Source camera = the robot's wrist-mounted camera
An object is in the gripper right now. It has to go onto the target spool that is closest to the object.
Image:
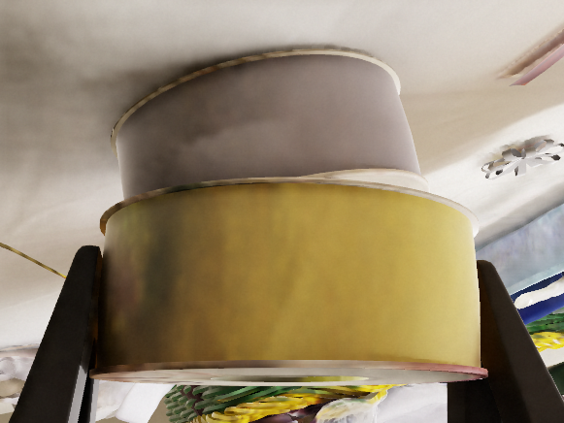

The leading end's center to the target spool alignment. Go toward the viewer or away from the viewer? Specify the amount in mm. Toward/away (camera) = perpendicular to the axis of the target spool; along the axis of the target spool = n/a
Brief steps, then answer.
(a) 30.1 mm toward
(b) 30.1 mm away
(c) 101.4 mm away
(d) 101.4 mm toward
Leading end at x=290, y=234, target spool at x=283, y=229
Gap along the axis ≈ 8.4 mm
Pushed straight on, it lands at x=280, y=192
Its miss has a component of 36.1 px toward the viewer
Scale that way ≈ 1.2 px/mm
Offset = 36.1 / 1.2 = 30.1 mm
So: b
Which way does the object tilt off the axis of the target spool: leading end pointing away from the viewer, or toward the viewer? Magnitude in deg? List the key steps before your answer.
If it were straight, the object would be seen about 77° from end-on
It's seen about 76° from end-on
Its back end leans 77 - 76 = 1° toward the viewer, so its leading end points away from the viewer
So: 1° away
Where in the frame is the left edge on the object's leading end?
x=107, y=235
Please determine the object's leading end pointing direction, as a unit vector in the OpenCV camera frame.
[0.00, -0.97, 0.24]
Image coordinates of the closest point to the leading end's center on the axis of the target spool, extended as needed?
x=291, y=264
